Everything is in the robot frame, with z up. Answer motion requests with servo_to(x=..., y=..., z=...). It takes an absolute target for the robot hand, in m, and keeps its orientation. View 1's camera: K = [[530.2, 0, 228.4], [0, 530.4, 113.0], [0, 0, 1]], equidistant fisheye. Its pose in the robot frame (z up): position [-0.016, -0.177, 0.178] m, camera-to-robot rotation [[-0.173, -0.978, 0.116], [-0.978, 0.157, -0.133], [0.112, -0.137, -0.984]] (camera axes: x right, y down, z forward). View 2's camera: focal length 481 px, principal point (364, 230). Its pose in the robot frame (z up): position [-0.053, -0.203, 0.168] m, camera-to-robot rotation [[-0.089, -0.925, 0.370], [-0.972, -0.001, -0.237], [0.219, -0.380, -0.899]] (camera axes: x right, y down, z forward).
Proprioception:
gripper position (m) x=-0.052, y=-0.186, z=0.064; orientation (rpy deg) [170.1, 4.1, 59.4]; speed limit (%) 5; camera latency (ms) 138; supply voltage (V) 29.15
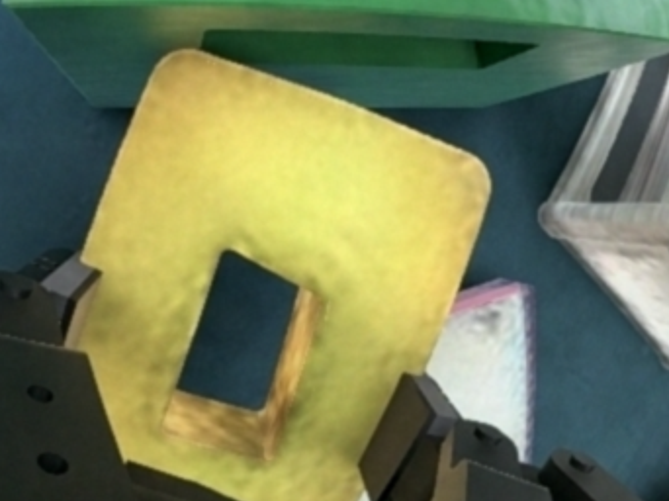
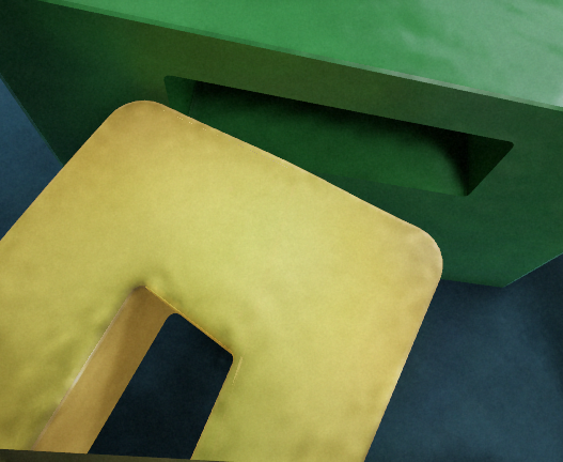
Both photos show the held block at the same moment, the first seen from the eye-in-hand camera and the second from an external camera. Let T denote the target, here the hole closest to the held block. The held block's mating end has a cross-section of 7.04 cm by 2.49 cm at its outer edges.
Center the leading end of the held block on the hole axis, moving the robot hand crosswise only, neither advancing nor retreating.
servo_to(x=-0.054, y=-0.196, z=0.067)
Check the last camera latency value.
138 ms
